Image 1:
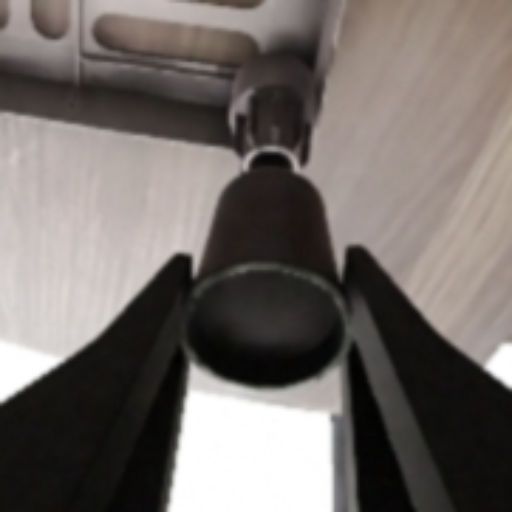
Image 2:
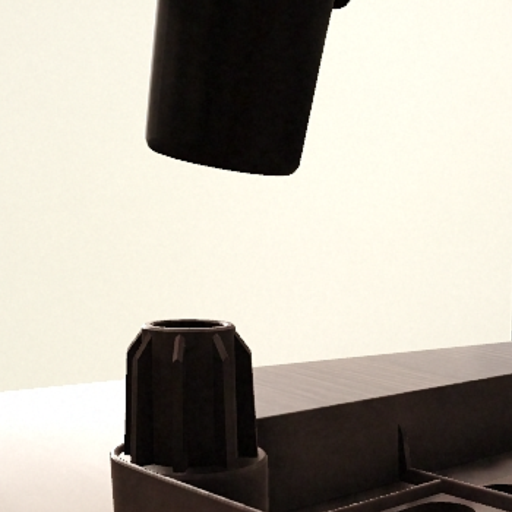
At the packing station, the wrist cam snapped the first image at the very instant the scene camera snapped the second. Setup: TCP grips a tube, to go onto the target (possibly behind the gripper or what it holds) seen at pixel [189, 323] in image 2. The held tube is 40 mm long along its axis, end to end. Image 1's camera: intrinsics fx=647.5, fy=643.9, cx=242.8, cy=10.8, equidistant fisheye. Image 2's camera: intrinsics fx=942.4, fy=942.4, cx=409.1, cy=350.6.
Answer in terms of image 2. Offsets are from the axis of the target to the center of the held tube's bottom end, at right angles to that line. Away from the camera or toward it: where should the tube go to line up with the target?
Away from it

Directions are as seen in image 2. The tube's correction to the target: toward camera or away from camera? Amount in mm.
Away from camera, 6.1 mm.

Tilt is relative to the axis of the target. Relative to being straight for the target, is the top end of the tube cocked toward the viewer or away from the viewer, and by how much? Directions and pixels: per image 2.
Toward the viewer, 9°

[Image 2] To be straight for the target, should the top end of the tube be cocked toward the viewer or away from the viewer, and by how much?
Away from the viewer, 9°

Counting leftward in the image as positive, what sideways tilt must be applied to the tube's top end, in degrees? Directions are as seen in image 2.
8°

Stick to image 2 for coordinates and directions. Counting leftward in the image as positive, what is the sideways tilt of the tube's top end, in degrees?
-8°

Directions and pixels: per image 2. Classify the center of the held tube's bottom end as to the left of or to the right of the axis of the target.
Right

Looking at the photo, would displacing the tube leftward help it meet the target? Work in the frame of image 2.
Yes
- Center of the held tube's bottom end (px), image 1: (270, 211)
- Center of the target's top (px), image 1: (270, 168)
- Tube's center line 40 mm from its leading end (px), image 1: (265, 333)
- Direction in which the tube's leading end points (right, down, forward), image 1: [0.06, -0.20, 0.98]
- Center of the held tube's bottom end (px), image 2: (221, 160)
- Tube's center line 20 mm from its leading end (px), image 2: (242, 20)
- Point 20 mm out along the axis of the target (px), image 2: (188, 194)
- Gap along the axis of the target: 24.9 mm
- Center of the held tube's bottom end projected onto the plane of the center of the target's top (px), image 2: (222, 328)
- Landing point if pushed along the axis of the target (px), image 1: (273, 143)

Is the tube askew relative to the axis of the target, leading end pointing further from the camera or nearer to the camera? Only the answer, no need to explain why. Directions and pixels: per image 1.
Further

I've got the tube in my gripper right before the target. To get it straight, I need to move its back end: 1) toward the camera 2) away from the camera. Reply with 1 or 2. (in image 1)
2

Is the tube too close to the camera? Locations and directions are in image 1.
Yes.

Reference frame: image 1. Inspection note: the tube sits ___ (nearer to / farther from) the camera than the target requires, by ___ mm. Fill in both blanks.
Nearer to, 7.9 mm
